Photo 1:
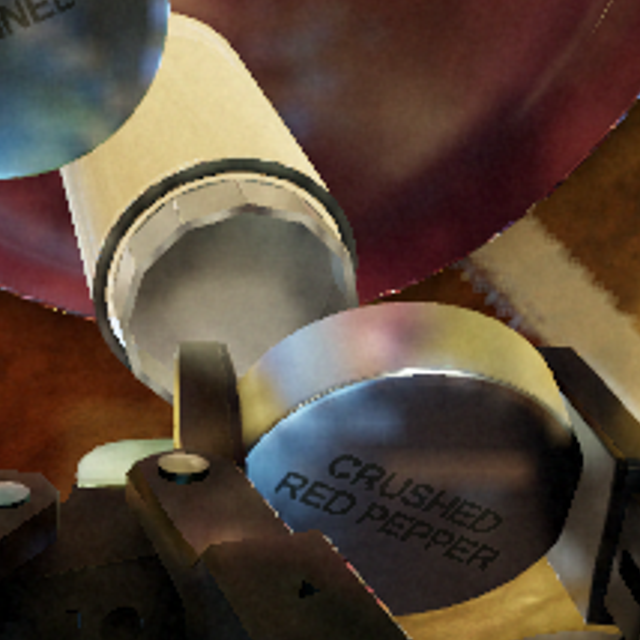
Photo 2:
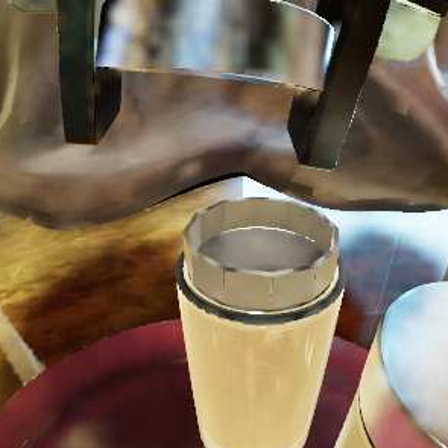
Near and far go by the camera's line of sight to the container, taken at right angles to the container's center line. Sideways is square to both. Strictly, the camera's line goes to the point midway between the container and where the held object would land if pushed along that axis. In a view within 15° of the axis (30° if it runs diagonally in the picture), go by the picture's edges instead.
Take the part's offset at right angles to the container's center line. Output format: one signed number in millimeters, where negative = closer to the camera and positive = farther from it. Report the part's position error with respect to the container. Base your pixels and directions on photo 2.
-2.7

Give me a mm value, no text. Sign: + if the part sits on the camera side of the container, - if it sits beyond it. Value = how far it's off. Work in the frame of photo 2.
2.7

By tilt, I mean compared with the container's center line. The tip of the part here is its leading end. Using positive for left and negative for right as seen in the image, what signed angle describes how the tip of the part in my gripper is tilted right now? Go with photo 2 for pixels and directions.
8°

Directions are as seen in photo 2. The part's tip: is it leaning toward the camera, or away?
toward

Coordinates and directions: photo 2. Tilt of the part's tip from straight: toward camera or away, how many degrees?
Toward, 8°

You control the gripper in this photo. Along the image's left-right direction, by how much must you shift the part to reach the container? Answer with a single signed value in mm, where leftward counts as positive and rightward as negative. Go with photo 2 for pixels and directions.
-11.1 mm

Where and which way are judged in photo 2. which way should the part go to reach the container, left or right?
right
